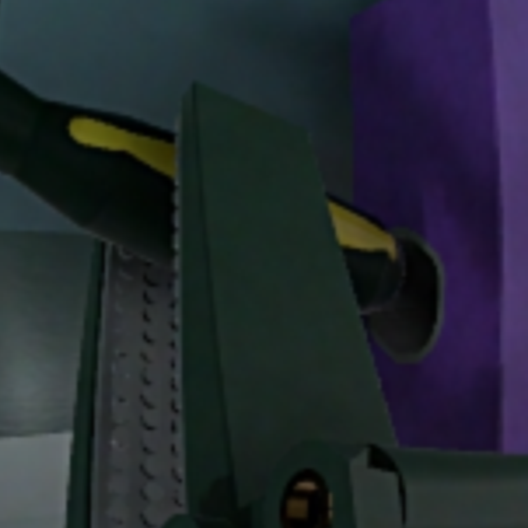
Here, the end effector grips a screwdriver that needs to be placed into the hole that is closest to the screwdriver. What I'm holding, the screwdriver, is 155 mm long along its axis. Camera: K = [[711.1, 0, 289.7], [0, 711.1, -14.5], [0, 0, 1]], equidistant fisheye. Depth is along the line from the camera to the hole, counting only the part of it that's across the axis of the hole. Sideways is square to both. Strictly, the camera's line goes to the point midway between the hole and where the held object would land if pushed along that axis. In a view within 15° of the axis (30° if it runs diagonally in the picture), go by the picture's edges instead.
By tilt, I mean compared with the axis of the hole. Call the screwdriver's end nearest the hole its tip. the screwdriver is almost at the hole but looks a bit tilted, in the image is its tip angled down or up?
its tip is angled down.
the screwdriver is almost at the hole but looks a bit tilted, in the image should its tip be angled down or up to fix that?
its tip should be angled up.
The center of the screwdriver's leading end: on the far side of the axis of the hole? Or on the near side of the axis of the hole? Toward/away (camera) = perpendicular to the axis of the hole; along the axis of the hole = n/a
Near side
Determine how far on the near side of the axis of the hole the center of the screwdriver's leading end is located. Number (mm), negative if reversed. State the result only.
7
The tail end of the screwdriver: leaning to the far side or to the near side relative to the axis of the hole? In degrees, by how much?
8.3 degrees to the near side
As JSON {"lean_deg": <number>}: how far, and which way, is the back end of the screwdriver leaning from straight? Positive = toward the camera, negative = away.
{"lean_deg": 8.3}
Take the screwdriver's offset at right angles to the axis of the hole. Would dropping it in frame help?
Yes
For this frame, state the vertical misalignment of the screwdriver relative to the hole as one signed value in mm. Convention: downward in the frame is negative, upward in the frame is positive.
+4 mm
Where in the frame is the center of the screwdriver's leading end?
(386, 277)
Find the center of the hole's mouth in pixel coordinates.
(401, 296)
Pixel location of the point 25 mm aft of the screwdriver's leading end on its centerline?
(287, 243)
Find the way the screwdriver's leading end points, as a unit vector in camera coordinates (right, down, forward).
[0.81, 0.46, 0.36]
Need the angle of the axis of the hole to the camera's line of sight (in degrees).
56.4
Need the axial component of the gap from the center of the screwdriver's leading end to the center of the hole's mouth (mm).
8
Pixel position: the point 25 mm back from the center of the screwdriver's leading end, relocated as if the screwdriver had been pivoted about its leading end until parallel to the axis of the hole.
(274, 284)
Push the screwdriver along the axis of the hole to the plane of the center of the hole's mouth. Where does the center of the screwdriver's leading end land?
(417, 275)
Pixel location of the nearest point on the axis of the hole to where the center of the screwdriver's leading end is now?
(371, 299)
